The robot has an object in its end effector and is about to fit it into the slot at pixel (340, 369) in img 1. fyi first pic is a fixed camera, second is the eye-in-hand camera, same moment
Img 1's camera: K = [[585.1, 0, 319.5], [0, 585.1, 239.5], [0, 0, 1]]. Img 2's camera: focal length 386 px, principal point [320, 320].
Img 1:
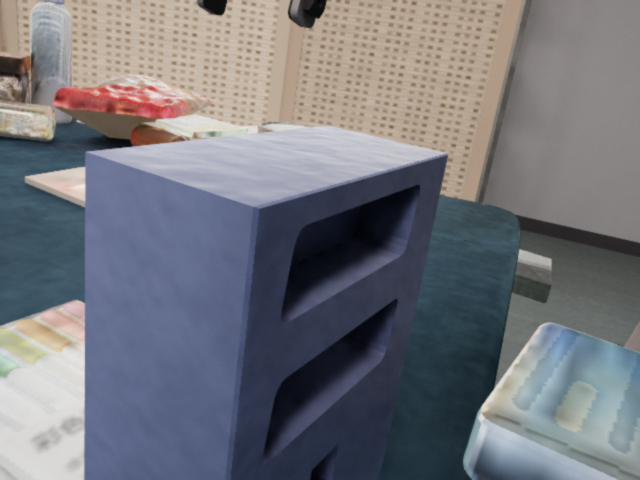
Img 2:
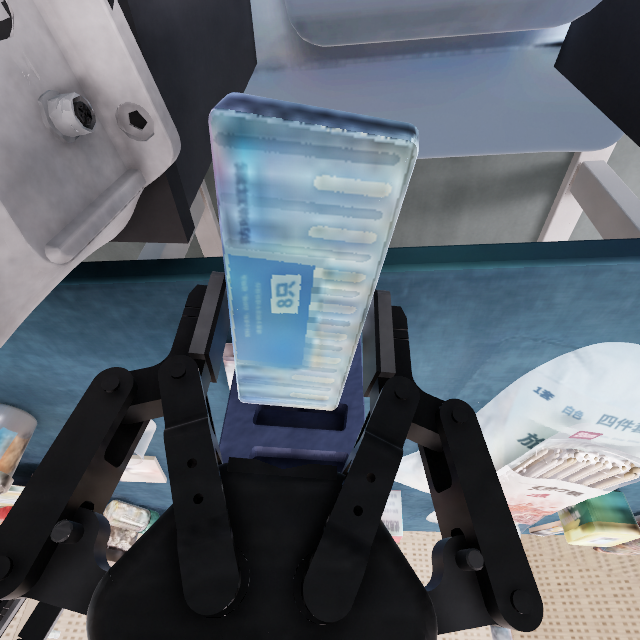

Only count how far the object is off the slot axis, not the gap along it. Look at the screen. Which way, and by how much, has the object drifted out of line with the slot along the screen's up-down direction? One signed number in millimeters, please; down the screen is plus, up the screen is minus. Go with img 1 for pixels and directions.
-11.2 mm
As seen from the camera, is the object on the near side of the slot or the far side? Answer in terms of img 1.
far
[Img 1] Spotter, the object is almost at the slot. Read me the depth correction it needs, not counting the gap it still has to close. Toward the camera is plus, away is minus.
+2.1 mm
